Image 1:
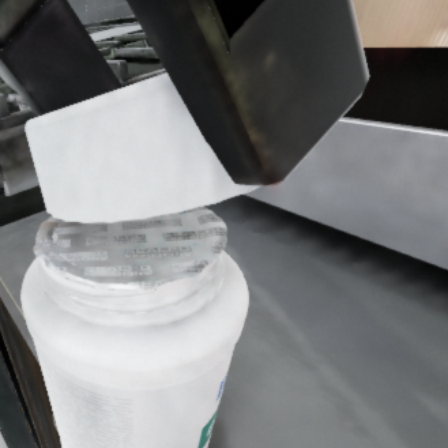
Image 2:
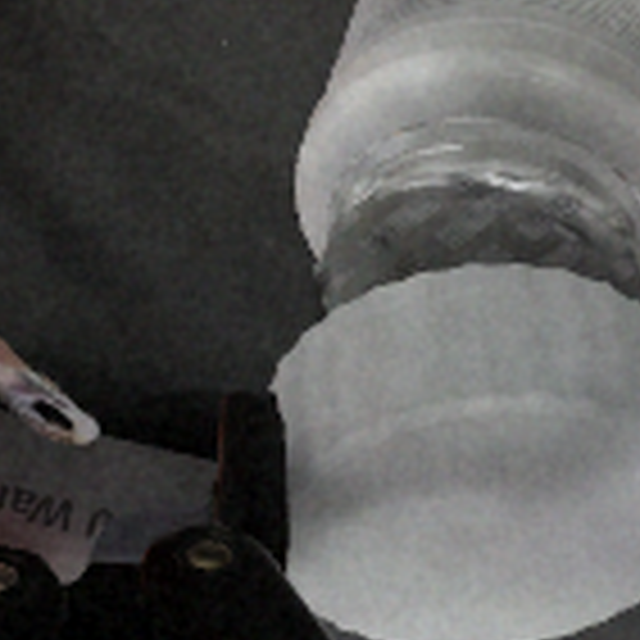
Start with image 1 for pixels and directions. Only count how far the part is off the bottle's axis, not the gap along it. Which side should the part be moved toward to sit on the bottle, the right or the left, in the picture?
left
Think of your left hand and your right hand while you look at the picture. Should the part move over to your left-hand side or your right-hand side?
It should move over to the left-hand side.
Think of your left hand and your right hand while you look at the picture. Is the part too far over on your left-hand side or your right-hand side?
It's too far over on the right-hand side.
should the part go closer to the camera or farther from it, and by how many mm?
closer to the camera, 8.4 mm
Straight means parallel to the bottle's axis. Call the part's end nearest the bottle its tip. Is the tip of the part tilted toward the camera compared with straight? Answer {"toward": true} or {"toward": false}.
{"toward": true}
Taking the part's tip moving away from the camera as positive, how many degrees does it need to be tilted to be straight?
10°
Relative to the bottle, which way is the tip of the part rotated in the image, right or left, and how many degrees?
Right, 11 degrees
